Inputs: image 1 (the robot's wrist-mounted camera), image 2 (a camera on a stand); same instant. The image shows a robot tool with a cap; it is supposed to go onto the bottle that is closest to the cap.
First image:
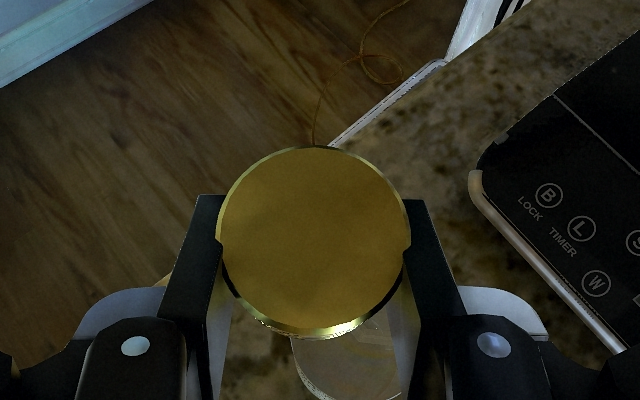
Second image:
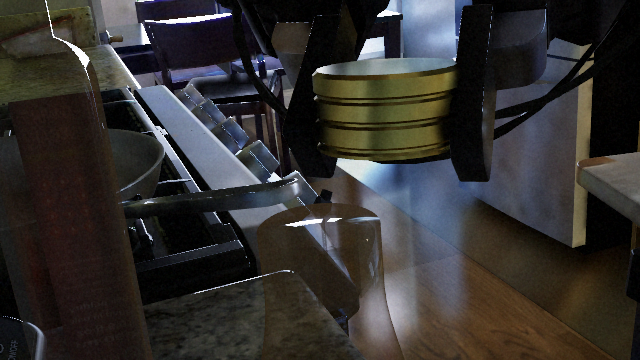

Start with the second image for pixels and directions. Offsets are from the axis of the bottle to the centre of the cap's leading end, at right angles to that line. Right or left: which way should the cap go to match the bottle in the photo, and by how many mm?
Left, 19.0 mm
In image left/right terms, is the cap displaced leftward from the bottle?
No
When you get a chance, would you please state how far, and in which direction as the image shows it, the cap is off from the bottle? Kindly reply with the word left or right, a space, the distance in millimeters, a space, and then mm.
right 19.0 mm
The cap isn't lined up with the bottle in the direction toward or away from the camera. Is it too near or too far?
Too near
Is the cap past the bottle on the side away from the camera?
No
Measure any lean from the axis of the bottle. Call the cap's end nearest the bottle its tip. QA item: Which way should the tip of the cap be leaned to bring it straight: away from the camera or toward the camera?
The tip should be leaned 5° away from the camera.
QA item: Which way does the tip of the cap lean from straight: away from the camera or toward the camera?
The tip leans 5° toward the camera.
